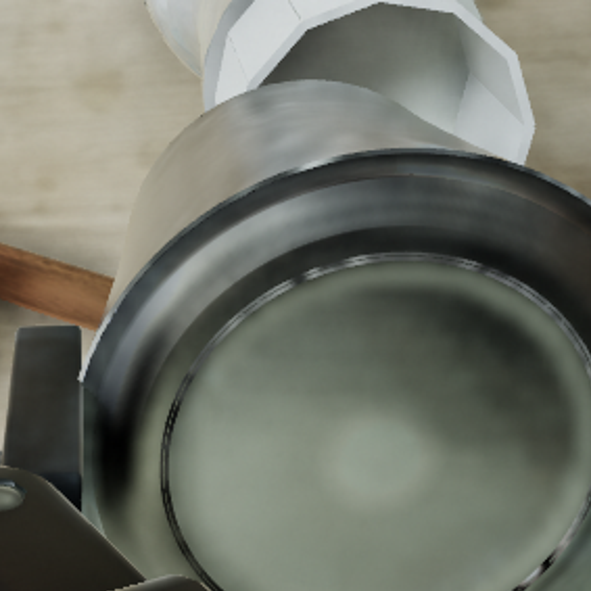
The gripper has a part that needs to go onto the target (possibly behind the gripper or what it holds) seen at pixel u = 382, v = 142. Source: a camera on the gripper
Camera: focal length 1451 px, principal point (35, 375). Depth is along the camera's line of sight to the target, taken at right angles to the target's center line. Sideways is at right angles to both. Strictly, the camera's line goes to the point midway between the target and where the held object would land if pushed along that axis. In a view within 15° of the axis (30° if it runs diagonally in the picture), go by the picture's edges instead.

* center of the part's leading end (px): (296, 249)
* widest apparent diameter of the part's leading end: 351 px
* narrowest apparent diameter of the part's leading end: 318 px
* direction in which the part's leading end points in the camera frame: [0.01, -0.43, 0.90]
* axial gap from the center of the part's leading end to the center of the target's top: 12.1 mm
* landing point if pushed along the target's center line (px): (285, 221)
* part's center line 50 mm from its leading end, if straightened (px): (354, 409)
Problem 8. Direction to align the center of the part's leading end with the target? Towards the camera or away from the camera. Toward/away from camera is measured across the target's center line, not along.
towards
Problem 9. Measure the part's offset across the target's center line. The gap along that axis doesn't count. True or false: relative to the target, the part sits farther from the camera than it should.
True
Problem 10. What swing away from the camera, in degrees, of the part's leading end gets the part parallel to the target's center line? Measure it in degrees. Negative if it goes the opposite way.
1
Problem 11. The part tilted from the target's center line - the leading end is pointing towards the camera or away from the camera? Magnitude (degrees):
towards, 1°
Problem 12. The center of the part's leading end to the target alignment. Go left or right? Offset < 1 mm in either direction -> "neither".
right
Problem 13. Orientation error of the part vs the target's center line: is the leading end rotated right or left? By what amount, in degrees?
left, 1°
